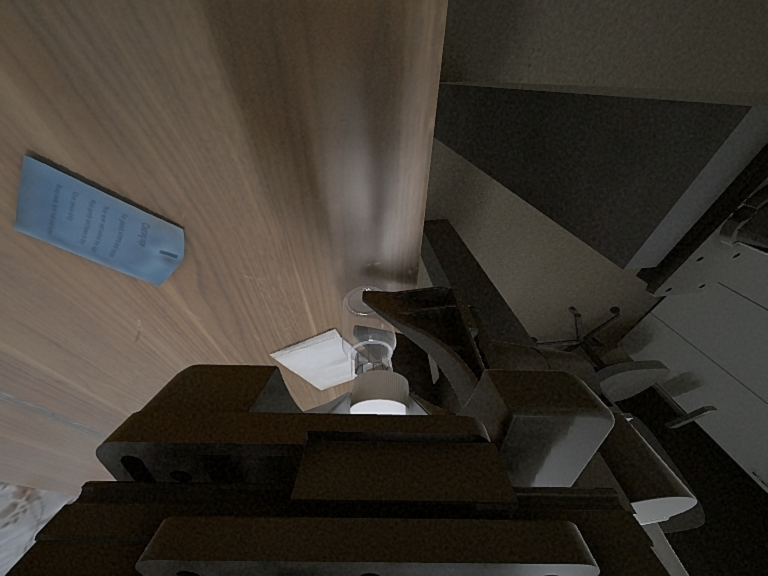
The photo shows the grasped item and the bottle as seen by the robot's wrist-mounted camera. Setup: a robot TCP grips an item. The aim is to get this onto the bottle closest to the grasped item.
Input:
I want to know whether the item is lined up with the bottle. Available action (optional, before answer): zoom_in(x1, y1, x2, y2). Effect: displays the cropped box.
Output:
zoom_in(300, 290, 450, 440)
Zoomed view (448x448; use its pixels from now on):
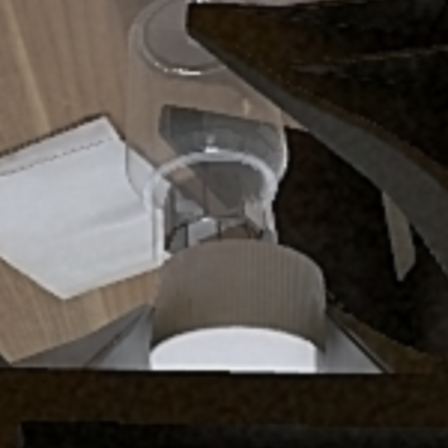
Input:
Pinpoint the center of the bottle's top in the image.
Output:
(214, 241)
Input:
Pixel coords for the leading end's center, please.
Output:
(239, 282)
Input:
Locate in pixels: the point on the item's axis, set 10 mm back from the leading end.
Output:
(238, 328)
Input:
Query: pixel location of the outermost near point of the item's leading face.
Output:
(236, 238)
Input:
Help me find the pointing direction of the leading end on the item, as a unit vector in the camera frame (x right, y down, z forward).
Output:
[0.01, -0.66, 0.75]
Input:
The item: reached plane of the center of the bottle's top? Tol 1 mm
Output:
no
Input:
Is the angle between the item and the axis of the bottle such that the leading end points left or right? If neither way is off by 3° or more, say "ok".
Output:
right
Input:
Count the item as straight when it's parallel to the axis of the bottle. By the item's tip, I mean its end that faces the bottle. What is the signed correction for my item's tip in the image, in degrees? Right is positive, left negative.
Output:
-7°
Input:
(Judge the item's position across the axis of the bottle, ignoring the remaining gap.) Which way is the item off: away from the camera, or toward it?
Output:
toward
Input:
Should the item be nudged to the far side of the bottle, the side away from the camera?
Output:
Yes
